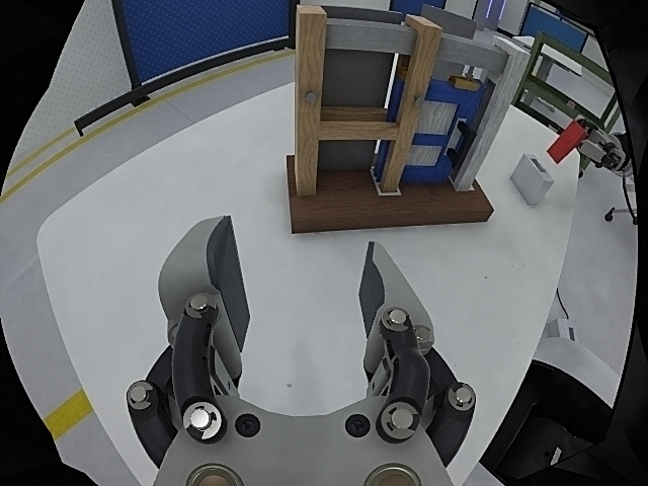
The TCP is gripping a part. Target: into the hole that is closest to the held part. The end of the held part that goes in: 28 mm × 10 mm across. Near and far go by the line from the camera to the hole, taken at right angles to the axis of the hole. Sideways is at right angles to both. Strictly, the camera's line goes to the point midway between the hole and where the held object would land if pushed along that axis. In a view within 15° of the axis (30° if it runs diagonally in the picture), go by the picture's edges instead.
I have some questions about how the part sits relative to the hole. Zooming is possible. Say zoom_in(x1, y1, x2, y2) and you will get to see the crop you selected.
zoom_in(500, 90, 620, 210)
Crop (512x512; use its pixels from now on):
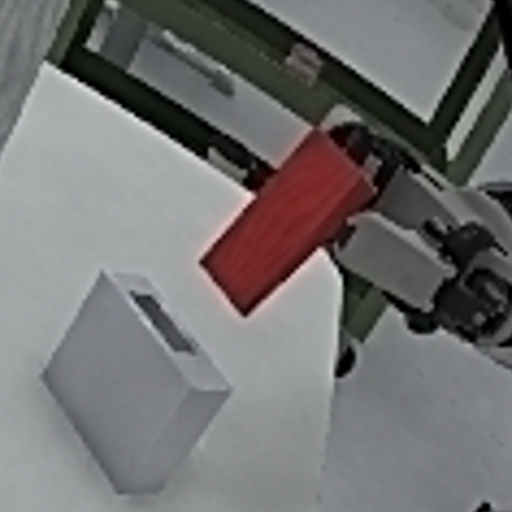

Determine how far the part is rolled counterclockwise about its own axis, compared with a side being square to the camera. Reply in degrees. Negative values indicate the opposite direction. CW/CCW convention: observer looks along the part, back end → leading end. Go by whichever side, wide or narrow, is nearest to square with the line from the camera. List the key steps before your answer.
Across its leading end, its midline runs from (199, 263) to (242, 317)
Square to the camera, that would run from (194, 259) to (247, 320)
So it's rolled about 32° clockwise
Answer: -32

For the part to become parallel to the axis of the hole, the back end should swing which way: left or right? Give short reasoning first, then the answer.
Leading end at (220, 290)
50 mm back along its center line: (313, 193)
If it were straight, that would be at (288, 176)
The difference has a component of 31.2 px right
At about 2.96 px/mm, that's 31.2 / 2.96 = 10.5 mm
Its back end leans asin(10.5 / 50) = 12° that way, so its leading end points left
Answer: Left

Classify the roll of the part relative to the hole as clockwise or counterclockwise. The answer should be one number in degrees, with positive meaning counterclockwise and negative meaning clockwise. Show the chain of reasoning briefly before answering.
Across its leading end, its midline runs from (199, 263) to (242, 317)
Matched to the hole, that would run from (199, 263) to (243, 317)
So it's rolled about 2° clockwise
Answer: -2

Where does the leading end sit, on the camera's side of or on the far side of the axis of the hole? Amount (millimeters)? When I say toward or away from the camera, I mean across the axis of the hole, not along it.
Hard to tell from this view: somewhere between 17.0 mm to the camera's side and 1.0 mm to the far side. A closer look or another angle would help.

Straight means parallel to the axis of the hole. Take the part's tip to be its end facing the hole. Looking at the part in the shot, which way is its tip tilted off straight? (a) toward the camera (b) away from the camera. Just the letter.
a

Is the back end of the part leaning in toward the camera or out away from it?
away

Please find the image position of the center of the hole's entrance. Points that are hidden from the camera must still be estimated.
(162, 322)

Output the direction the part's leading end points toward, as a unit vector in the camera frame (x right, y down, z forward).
[-0.41, 0.57, 0.71]

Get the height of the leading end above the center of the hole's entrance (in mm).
28.9 mm

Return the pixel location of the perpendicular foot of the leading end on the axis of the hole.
(199, 262)
